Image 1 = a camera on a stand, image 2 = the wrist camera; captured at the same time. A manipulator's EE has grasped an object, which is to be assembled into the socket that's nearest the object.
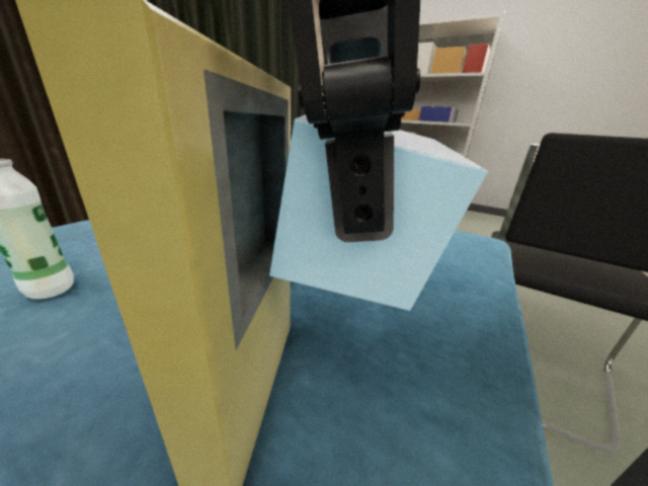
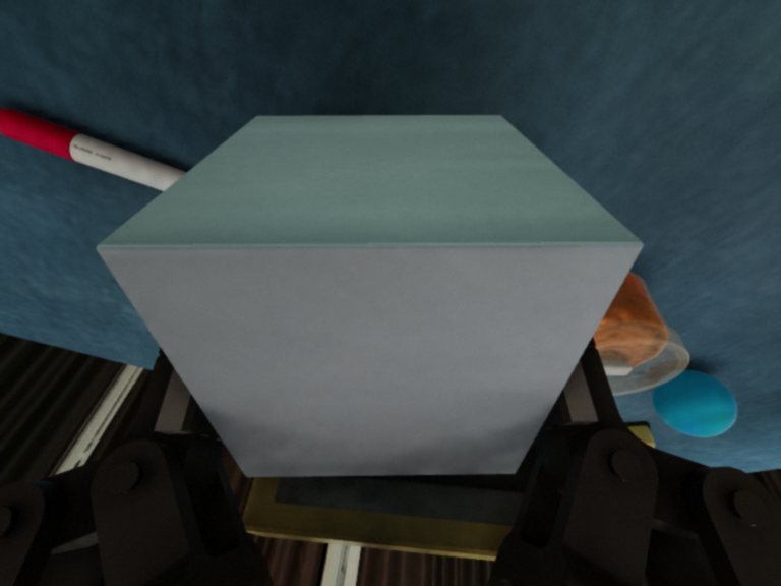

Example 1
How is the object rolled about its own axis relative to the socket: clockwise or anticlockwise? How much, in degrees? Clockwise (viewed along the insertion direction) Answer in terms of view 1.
anticlockwise, 5°
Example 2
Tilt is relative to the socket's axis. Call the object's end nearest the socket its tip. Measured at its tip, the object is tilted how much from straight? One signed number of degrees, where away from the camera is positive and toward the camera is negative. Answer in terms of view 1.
-4°
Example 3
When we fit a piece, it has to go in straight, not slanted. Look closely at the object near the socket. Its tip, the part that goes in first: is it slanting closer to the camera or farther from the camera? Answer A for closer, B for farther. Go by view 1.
A
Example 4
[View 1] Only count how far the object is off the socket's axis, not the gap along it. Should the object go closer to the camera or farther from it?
Closer
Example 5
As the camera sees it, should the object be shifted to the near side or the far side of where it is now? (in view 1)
the near side
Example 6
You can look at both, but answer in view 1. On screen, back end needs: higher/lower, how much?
Higher, 10°
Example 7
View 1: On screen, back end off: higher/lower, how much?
Lower, 10°
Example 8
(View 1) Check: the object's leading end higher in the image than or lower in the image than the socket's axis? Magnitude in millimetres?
higher, 10.1 mm
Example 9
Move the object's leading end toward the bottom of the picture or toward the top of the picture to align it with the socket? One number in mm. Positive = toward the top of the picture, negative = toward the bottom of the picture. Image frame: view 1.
-10.1
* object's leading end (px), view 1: x=295, y=184
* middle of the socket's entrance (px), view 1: x=266, y=202
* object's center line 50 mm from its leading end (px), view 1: x=388, y=208
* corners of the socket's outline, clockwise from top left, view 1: x=222, y=110, x=284, y=116, x=285, y=242, x=242, y=319
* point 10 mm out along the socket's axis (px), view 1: x=287, y=204
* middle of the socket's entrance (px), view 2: x=433, y=370
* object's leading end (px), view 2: x=382, y=367
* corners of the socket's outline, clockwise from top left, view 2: x=348, y=287, x=520, y=298, x=561, y=496, x=309, y=472
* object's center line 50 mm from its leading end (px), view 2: x=378, y=238
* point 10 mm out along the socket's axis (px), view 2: x=436, y=357
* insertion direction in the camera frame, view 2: [-0.01, 0.64, 0.77]
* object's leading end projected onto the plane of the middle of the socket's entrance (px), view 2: x=382, y=380
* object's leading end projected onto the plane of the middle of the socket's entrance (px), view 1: x=276, y=182
